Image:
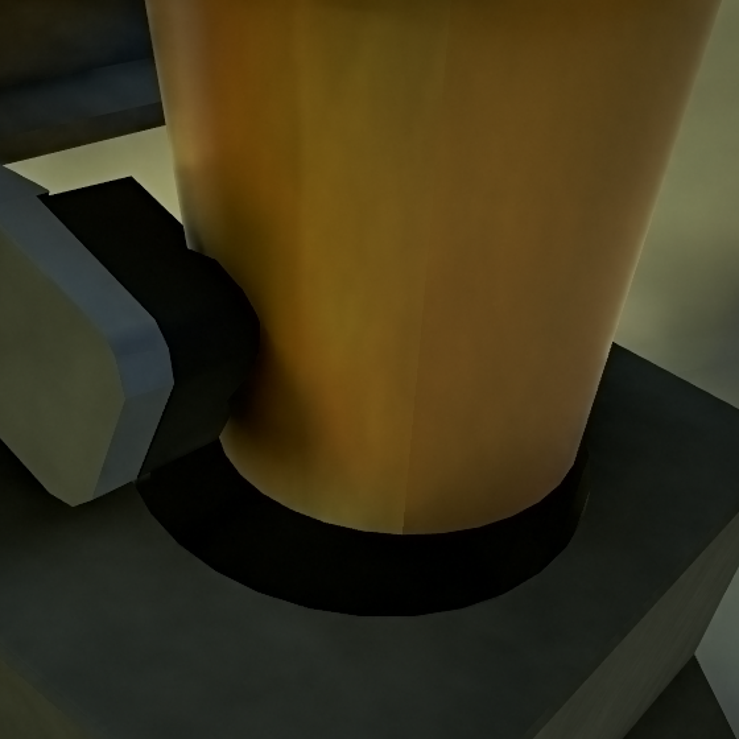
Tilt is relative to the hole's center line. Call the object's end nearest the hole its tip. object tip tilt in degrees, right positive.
5.3
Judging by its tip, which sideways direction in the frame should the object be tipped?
Left
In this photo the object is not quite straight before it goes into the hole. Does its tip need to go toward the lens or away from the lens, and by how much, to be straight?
Away from the lens, 5.3°
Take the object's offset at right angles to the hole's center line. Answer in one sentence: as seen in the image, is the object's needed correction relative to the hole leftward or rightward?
Its needed correction is leftward.
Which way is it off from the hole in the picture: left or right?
Right
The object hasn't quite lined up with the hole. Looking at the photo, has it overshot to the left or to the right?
It has overshot to the right.
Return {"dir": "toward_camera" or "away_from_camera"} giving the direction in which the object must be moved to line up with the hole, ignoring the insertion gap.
{"dir": "away_from_camera"}
